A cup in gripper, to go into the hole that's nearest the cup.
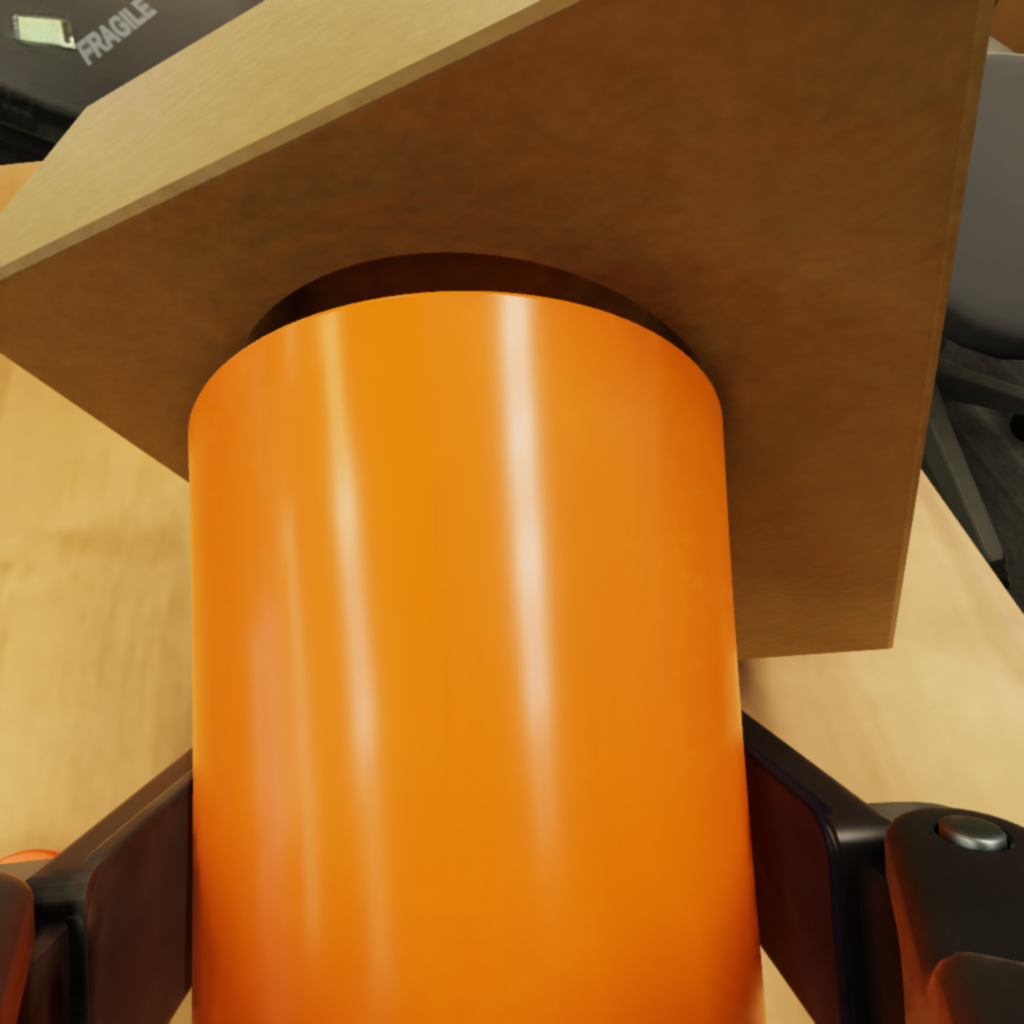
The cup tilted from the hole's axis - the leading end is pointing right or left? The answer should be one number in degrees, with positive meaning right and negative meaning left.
-8

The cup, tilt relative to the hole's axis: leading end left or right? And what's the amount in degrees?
Left, 8 degrees

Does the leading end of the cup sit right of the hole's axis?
No

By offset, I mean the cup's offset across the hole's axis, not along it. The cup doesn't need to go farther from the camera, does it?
Yes, it does.

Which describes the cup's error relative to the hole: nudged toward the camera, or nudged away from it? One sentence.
It's nudged toward the camera.

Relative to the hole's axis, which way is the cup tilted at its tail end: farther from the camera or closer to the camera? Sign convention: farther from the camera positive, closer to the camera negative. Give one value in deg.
+6
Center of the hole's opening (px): (478, 456)
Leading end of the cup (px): (464, 471)
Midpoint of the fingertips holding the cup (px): (478, 778)
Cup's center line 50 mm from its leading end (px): (478, 822)
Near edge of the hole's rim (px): (505, 256)
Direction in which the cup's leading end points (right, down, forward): [-0.07, -0.91, 0.42]
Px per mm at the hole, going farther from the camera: 3.5
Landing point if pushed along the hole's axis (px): (469, 433)
